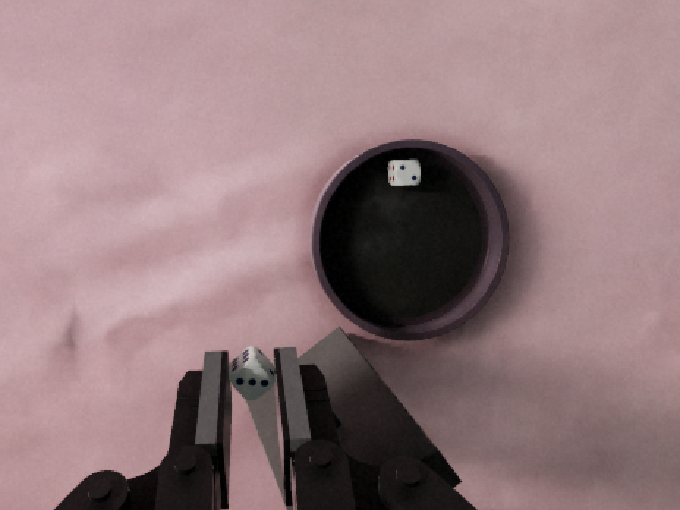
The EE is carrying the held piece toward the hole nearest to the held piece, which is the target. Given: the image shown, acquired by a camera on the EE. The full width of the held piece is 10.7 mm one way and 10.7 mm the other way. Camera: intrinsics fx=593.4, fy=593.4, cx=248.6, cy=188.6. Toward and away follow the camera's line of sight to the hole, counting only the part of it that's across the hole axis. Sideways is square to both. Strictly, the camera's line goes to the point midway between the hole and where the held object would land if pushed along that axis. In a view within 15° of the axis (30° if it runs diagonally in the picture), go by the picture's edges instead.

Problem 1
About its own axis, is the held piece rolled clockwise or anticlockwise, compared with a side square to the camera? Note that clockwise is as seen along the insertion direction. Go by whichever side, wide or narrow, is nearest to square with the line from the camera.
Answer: clockwise
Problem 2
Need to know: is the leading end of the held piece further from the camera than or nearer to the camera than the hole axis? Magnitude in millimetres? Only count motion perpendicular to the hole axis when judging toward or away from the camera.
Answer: nearer, 1.0 mm
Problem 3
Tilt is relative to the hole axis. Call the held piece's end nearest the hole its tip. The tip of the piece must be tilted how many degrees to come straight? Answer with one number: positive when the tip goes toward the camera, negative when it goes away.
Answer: -11°
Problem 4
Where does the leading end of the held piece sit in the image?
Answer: [263, 385]
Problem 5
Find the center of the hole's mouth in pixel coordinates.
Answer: [325, 434]
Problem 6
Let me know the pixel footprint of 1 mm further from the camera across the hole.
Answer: 2.3
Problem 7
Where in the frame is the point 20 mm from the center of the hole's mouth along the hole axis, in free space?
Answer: [291, 394]
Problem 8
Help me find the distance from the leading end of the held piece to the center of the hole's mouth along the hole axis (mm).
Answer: 29.8 mm
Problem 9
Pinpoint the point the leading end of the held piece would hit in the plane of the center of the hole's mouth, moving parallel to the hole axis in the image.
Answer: [315, 447]
